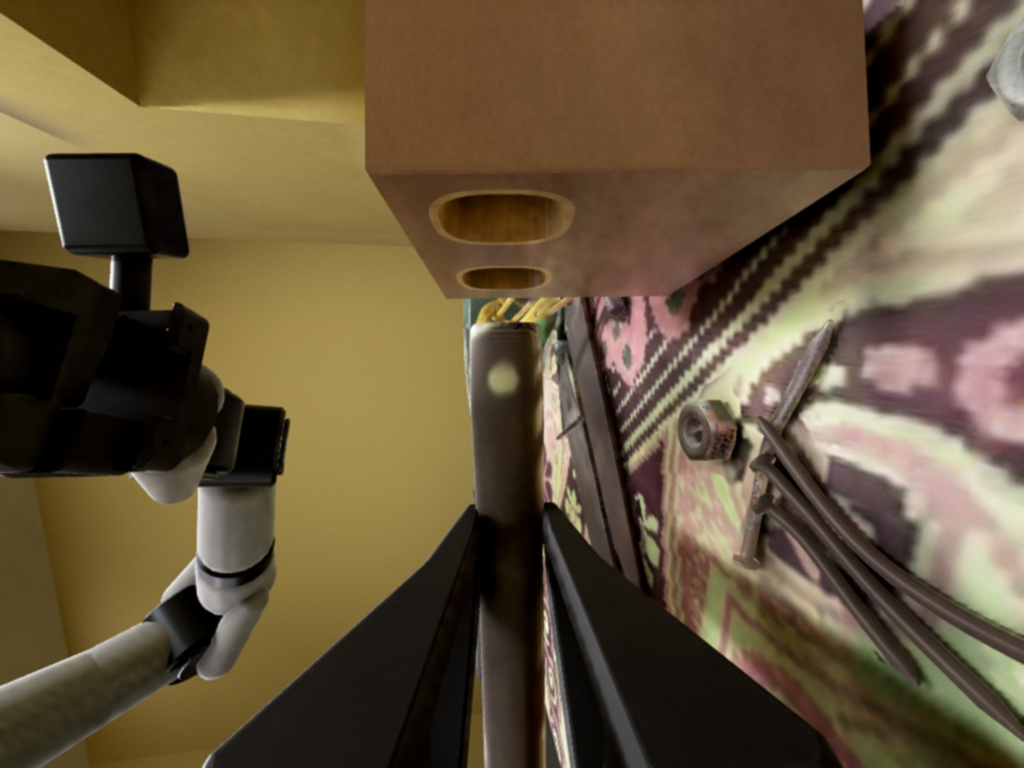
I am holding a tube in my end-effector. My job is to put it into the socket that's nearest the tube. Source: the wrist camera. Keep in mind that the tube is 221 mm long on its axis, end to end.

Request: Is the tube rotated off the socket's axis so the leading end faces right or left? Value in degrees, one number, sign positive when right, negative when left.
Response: -1
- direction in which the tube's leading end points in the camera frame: [-0.02, -1.00, -0.08]

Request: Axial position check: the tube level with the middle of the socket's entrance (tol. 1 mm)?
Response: no
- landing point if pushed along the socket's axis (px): x=504, y=288
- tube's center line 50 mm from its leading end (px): x=509, y=506

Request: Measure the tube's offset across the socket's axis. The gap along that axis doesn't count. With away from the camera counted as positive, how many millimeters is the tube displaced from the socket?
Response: 8.1 mm

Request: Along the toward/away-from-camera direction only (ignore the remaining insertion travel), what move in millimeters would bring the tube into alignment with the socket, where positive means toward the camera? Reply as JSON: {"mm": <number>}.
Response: {"mm": 8.1}

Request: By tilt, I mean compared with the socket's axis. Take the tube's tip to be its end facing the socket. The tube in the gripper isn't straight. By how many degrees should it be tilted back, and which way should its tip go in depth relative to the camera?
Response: 7°, tip away from the camera

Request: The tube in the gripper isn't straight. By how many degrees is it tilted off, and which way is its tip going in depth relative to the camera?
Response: 7°, tip toward the camera
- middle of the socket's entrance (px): x=504, y=279
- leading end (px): x=505, y=323

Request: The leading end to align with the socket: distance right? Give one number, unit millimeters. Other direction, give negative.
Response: -0.1
